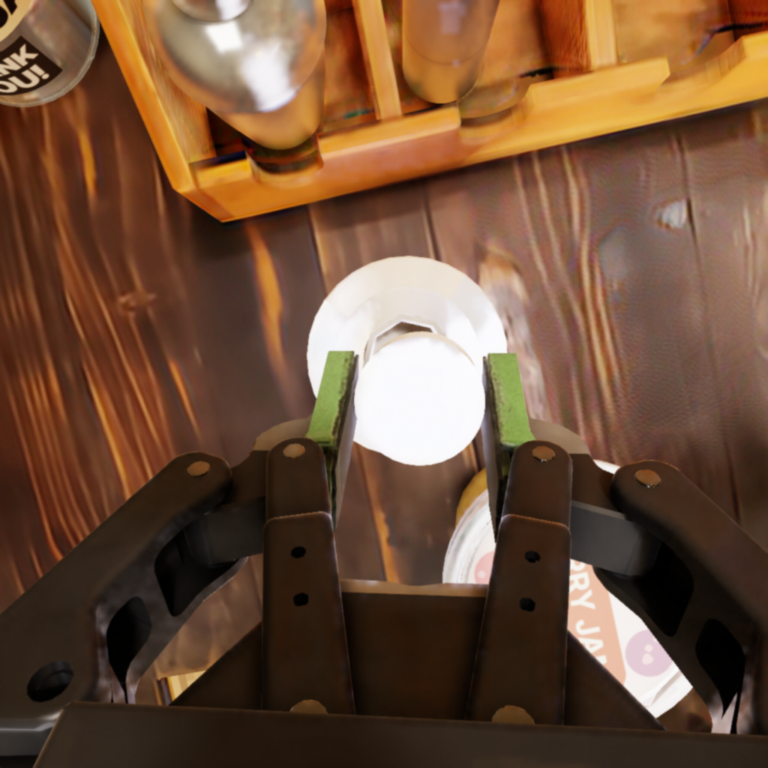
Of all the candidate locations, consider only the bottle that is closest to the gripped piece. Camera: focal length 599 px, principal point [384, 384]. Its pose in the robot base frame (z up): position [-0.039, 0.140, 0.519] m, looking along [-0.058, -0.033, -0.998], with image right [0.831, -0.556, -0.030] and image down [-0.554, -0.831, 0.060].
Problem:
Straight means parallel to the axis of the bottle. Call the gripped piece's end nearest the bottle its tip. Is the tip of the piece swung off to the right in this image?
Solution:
Yes.

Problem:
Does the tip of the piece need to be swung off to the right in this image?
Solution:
No.

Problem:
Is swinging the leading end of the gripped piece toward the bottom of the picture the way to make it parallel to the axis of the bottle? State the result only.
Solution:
yes

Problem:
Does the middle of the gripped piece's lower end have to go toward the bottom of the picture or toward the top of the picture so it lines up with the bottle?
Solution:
up

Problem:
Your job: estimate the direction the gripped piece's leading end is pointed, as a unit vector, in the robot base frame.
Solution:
[0.11, 0.05, -0.99]

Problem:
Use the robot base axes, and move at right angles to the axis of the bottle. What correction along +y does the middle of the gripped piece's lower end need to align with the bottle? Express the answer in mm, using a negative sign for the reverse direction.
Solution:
8.7

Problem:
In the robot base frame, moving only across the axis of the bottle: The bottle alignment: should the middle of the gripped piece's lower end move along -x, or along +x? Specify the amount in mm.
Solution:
1.6 mm +x
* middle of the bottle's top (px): [408, 360]
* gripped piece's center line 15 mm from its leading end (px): [419, 399]
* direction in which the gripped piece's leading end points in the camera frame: [0.09, -0.16, 0.98]

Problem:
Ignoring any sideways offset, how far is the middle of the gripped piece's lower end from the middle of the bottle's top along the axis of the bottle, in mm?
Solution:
Hard to tell from nearly end-on: probably 0 to 18 mm. A side view would help.
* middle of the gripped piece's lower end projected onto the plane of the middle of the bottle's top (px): [420, 388]
